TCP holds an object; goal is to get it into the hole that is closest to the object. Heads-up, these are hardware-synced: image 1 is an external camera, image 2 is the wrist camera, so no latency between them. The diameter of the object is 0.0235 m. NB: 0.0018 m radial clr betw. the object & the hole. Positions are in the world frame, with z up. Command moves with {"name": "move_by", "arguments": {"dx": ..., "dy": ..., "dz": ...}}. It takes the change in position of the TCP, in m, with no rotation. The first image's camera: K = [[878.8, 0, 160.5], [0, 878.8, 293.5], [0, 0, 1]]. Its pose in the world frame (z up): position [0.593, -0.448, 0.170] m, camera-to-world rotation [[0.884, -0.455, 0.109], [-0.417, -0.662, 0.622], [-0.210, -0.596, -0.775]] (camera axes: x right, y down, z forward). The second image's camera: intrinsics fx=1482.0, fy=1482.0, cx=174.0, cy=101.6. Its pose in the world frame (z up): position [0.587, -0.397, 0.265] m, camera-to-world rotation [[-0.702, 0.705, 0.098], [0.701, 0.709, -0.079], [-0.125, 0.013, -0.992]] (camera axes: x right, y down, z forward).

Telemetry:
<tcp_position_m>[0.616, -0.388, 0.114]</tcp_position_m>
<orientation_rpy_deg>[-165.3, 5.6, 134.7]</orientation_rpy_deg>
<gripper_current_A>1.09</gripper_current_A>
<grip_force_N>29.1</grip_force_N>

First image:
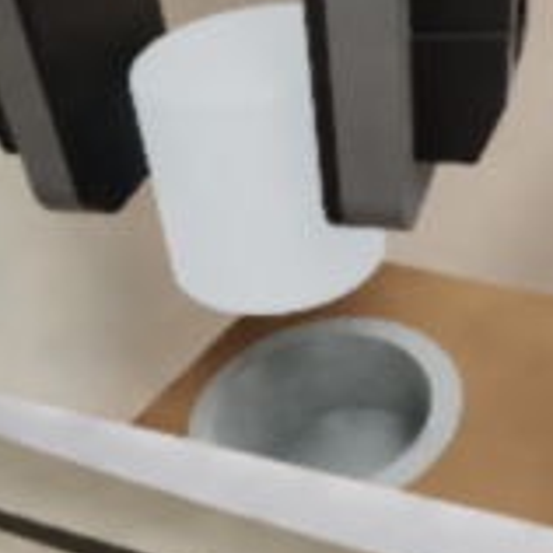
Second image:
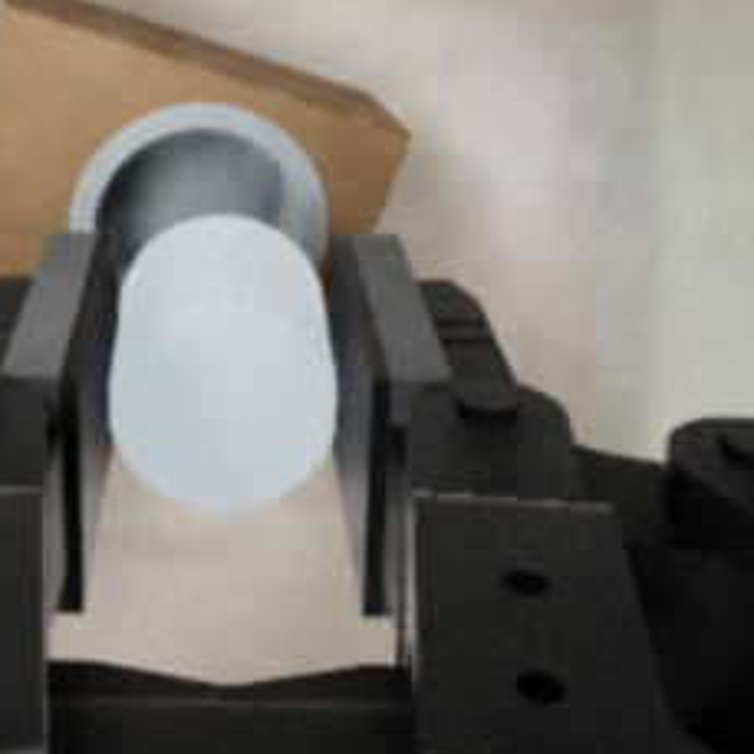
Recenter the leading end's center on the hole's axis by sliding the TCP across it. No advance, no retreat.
{"name": "move_by", "arguments": {"dx": -0.002, "dy": -0.001, "dz": 0.000}}
